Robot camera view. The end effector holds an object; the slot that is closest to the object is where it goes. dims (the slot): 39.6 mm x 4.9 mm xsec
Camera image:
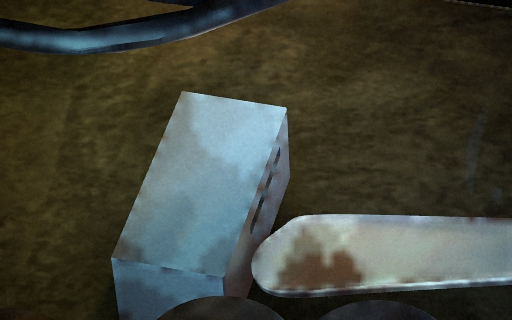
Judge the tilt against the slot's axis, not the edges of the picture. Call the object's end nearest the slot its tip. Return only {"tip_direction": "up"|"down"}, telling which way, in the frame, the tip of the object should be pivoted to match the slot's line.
{"tip_direction": "up"}
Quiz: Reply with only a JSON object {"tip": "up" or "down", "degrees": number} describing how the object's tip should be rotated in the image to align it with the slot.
{"tip": "up", "degrees": 9}
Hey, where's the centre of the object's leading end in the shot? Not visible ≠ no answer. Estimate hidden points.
(256, 255)
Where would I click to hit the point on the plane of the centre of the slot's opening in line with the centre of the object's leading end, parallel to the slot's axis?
(250, 254)
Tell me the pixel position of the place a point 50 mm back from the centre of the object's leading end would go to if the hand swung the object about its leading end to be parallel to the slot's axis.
(399, 280)
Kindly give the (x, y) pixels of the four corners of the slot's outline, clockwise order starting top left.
(279, 145), (280, 155), (250, 236), (250, 226)
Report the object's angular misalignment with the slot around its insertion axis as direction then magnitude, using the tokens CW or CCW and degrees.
CW 2
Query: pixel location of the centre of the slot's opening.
(265, 190)
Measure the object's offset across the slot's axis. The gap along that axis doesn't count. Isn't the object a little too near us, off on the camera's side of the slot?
Yes
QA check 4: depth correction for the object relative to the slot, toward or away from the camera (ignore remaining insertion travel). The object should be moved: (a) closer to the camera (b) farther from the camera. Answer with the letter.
b
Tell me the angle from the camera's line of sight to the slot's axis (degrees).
78°
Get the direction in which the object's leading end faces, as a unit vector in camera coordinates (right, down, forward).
[-0.84, 0.03, 0.54]
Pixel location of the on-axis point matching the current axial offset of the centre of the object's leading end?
(271, 191)
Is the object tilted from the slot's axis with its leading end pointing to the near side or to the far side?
far side
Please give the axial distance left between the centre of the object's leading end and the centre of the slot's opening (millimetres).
2.2 mm
